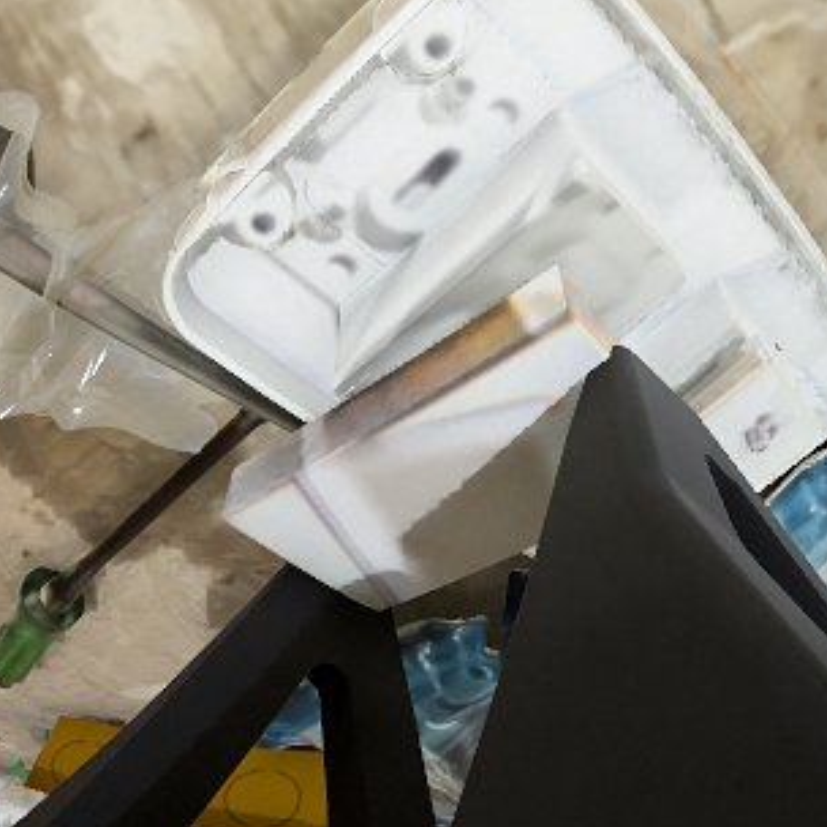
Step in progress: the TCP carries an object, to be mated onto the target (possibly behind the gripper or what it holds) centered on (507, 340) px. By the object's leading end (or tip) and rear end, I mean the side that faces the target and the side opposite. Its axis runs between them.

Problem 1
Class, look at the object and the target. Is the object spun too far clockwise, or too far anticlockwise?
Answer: clockwise
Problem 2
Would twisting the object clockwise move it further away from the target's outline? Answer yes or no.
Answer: Yes
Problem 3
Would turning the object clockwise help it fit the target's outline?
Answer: No.
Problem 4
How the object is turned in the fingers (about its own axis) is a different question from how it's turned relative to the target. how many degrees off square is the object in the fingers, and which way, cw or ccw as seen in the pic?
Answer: 6° cw
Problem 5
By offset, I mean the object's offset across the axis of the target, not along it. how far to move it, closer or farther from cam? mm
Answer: closer, 0.9 mm
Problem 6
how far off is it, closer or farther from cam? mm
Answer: farther, 0.9 mm
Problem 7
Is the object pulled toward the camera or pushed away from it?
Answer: pushed
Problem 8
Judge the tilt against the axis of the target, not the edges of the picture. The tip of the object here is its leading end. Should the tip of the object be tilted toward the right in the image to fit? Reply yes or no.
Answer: no
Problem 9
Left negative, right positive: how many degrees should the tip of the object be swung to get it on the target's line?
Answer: -6°
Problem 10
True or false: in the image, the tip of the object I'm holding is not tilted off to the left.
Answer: True
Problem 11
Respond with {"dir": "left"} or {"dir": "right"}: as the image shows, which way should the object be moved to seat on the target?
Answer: {"dir": "right"}
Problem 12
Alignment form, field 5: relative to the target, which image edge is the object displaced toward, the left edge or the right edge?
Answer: Left edge
